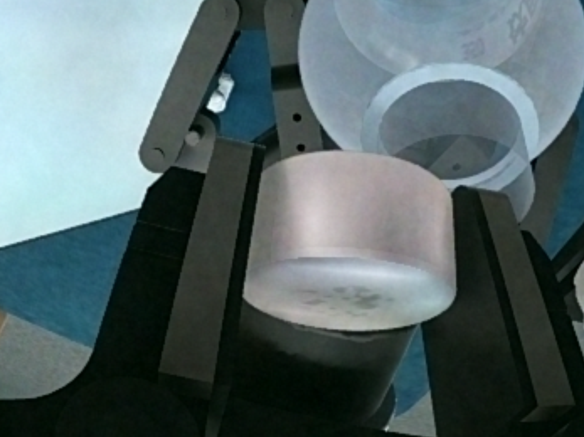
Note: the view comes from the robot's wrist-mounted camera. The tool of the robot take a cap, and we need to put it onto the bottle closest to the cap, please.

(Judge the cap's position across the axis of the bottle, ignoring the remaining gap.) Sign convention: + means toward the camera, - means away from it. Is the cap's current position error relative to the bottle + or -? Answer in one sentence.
The error is +.

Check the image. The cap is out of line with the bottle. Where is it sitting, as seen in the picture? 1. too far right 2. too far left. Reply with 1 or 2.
2

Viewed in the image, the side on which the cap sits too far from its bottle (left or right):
Left

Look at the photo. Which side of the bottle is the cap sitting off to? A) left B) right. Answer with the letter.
A

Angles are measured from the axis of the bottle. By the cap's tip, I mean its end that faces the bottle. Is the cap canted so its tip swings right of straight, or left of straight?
Left

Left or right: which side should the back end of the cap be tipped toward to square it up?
Left

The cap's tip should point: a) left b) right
b

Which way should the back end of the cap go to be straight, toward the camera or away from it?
Toward the camera, by 15°.

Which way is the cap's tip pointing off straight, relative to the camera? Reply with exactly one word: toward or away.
toward

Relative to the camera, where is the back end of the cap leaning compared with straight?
Away from the camera
